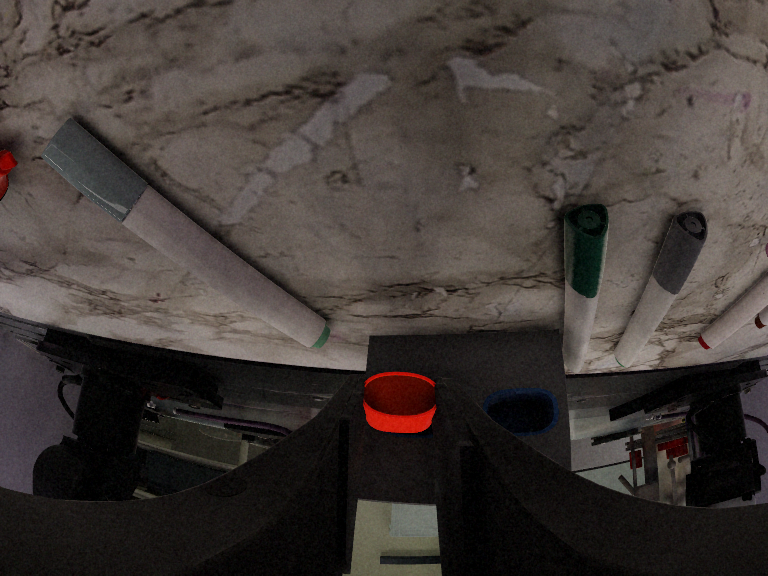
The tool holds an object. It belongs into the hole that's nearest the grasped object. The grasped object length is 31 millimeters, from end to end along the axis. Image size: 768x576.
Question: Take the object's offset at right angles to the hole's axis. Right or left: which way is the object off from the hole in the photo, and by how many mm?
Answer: Left, 6 mm
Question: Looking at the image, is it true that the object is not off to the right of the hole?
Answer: Yes
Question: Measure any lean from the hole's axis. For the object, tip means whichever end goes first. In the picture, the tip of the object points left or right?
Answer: left
